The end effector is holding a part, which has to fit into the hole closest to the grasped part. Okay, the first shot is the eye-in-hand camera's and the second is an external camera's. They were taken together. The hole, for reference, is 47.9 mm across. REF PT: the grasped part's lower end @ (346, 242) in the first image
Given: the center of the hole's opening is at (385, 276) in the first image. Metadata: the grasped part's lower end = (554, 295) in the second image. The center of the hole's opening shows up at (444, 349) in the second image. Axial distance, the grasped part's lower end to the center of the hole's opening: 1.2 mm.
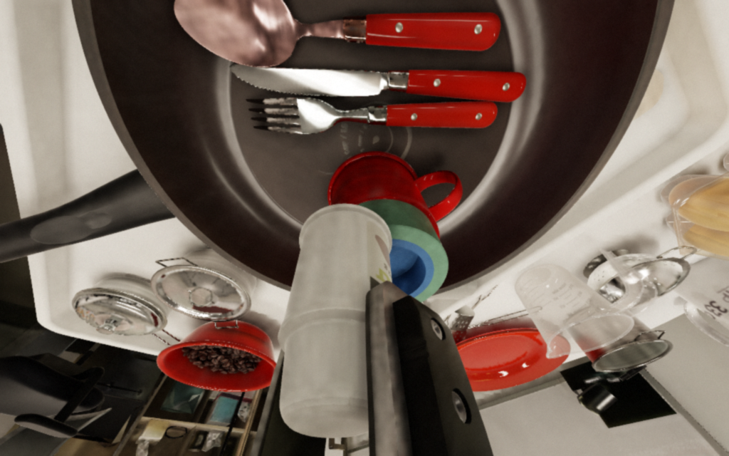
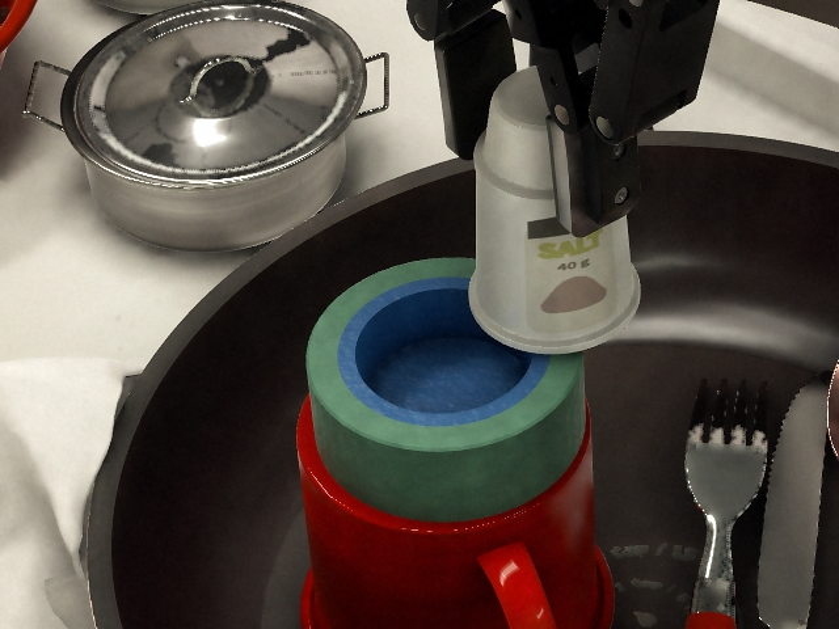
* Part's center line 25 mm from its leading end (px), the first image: (343, 280)
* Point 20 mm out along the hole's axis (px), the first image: (389, 306)
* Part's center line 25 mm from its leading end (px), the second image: (551, 226)
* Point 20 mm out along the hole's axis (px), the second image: (439, 295)
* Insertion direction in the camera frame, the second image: [0.06, 0.72, 0.69]
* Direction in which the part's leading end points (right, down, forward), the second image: [0.07, 0.73, 0.68]
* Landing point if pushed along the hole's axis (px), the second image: (554, 298)
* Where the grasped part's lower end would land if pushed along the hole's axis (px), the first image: (346, 241)
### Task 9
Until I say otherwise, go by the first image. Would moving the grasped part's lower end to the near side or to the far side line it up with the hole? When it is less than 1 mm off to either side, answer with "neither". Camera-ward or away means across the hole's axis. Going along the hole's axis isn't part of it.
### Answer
Far side
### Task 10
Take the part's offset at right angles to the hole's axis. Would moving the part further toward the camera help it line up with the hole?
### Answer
No
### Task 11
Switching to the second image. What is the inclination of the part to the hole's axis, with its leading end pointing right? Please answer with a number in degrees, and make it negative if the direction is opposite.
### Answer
0
